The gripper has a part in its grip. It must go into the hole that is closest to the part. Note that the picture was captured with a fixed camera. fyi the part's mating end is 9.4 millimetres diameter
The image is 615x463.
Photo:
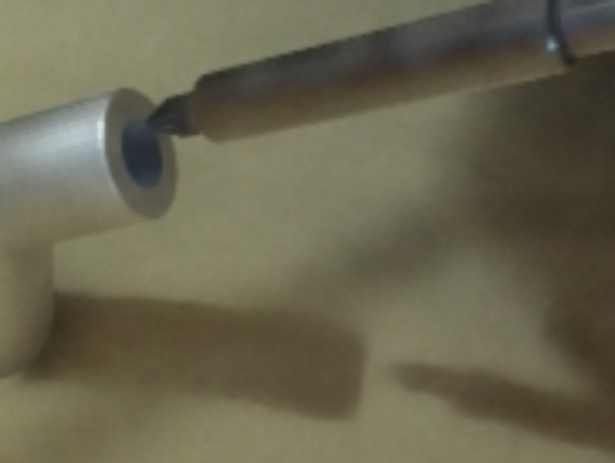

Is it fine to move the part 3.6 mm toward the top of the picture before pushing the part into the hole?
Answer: Not yet. That move goes the wrong way. Tilt the part's tail end 10° further from the camera, pivoting on its leading end. Move the part 3.6 mm toward the bottom of the picture. Then slide it straight in.
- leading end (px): (147, 124)
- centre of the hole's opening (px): (142, 153)
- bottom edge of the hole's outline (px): (151, 189)
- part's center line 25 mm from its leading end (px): (300, 89)
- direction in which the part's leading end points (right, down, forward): [-0.83, 0.20, 0.52]
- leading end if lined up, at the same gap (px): (155, 149)
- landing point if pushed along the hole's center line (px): (134, 127)
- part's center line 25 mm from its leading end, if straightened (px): (313, 80)
